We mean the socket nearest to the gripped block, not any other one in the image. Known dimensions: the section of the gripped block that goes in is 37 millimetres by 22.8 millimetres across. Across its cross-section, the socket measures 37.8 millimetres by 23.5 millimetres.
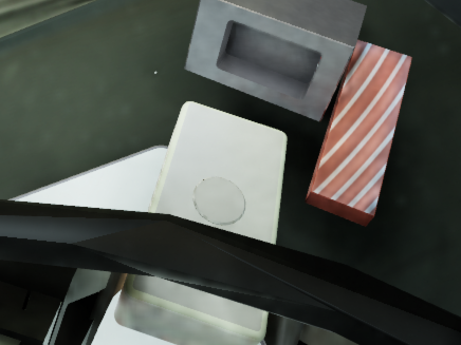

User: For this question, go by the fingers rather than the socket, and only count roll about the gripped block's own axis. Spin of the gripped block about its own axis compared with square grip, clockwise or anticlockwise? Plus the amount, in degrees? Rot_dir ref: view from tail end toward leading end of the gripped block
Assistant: 0.2 degrees clockwise
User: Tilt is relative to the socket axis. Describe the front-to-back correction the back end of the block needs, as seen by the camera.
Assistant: Leaning toward the camera
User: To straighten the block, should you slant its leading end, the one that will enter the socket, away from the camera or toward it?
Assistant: away
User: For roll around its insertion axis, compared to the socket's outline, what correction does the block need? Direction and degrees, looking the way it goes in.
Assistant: Counterclockwise 5.2°
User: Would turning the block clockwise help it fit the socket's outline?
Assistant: No.
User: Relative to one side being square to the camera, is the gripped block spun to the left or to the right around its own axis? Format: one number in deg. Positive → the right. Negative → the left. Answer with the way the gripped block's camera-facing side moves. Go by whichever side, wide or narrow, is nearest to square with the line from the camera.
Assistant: 7.8
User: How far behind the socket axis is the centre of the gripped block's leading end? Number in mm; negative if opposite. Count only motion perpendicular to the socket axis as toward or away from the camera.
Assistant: 9.7
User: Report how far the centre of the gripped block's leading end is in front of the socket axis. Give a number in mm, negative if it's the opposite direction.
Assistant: -9.7
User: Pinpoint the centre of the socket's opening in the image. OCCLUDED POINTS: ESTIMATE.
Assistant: [266, 60]
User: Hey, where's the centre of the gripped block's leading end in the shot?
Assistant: [228, 133]
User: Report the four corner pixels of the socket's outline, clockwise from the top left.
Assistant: [228, 18], [323, 53], [303, 101], [215, 67]
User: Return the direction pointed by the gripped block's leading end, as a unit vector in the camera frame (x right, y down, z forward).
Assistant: [0.24, -0.69, 0.68]
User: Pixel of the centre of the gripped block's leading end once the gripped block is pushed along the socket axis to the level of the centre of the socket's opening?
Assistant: [257, 78]
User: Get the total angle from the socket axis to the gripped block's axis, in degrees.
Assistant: 12.1
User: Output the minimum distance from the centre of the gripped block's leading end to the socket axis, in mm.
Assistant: 9.7
